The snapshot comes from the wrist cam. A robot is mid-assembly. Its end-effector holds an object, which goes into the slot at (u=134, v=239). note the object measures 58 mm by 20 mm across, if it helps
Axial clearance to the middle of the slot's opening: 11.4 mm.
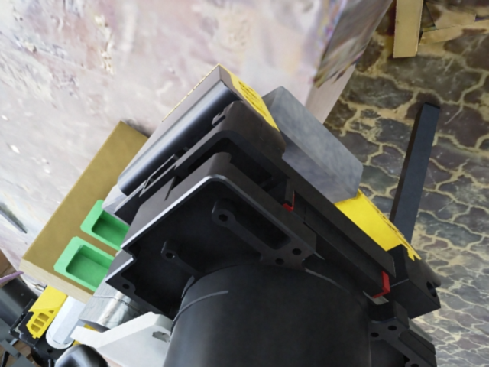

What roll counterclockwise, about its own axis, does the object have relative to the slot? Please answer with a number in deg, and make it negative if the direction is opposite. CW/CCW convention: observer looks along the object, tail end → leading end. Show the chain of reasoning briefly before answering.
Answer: Across its leading end, its midline runs from (106, 196) to (171, 240)
Matched to the slot, that would run from (106, 196) to (170, 241)
So it's rolled about 1° counterclockwise
Answer: 1
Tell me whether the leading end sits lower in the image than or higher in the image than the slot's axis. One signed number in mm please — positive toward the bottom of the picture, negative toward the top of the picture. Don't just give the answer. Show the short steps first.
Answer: Leading end at (140, 219), slot at (134, 239)
Gap along the axis ≈ 11.4 mm
Pushed straight in, it lands at (135, 223)
Its miss has a component of 15.5 px toward the top of the picture
Scale that way ≈ 1.31 px/mm
Offset = 15.5 / 1.31 = 11.8 mm
Answer: -11.8
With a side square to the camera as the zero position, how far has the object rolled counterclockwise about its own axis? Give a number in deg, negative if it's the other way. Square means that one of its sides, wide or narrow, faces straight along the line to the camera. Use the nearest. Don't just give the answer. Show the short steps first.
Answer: Across its leading end, its midline runs from (106, 196) to (171, 240)
Square to the camera, that would run from (124, 182) to (155, 256)
So it's rolled about 35° counterclockwise
Answer: 35
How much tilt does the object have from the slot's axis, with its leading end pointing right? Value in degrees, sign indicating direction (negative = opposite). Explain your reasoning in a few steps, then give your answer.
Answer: Leading end at (140, 219)
50 mm back along its center line: (175, 204)
If it were straight, that would be at (161, 197)
The difference has a component of 14.7 px right
At about 1.53 px/mm, that's 14.7 / 1.53 = 9.6 mm
Its tail end leans asin(9.6 / 50) = 11° that way, so its leading end points left
Answer: -11
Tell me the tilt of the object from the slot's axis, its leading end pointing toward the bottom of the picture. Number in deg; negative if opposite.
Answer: -3
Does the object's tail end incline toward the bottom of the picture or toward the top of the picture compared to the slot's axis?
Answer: Down
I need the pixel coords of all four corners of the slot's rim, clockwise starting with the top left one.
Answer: (105, 206), (174, 246), (162, 271), (89, 230)
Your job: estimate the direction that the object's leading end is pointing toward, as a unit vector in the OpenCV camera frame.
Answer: [-0.62, 0.25, 0.74]
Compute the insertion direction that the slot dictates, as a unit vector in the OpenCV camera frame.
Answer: [-0.46, 0.34, 0.82]
